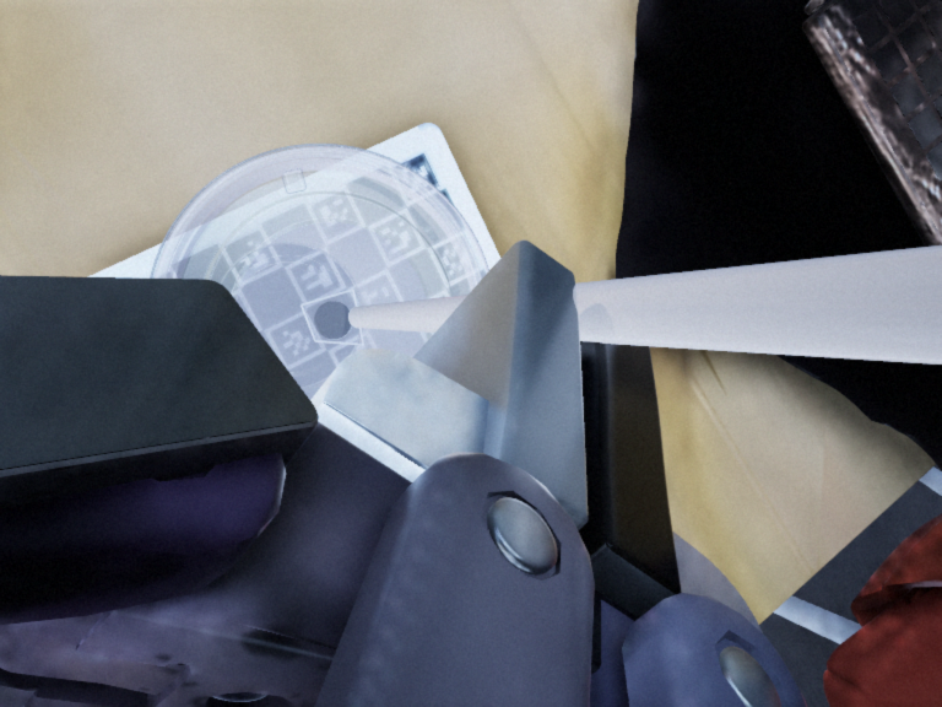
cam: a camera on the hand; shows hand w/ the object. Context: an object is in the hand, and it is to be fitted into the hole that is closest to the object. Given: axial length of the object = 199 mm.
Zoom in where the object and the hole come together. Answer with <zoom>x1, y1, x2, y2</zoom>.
<zoom>270, 250, 400, 380</zoom>
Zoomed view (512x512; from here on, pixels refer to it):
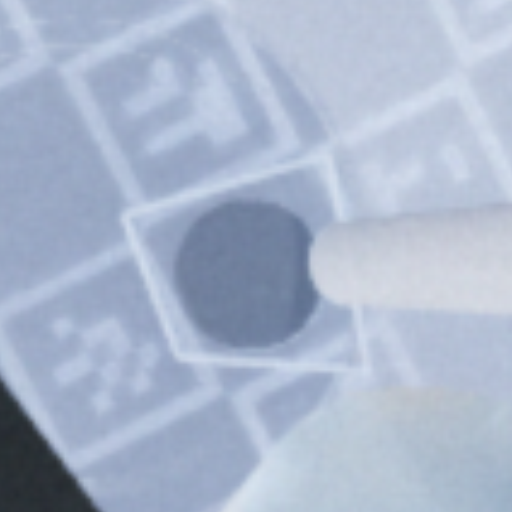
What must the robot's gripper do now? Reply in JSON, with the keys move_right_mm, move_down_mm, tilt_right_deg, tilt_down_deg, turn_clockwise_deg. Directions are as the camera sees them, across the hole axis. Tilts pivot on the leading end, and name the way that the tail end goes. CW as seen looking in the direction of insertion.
{"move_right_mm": -2.7, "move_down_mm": 0.6, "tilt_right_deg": 0, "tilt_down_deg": 0, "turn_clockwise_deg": 0}
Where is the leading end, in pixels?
[353, 262]
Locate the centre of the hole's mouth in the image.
[272, 270]
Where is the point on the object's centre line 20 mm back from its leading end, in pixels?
[403, 261]
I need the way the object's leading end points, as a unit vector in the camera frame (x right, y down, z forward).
[-0.28, -0.04, 0.96]
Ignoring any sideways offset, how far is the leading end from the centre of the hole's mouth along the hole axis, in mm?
Unclear from nearly end-on: probably 7 to 32 mm. A look from the side would help.
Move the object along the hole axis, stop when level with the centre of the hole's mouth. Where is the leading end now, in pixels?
[308, 261]
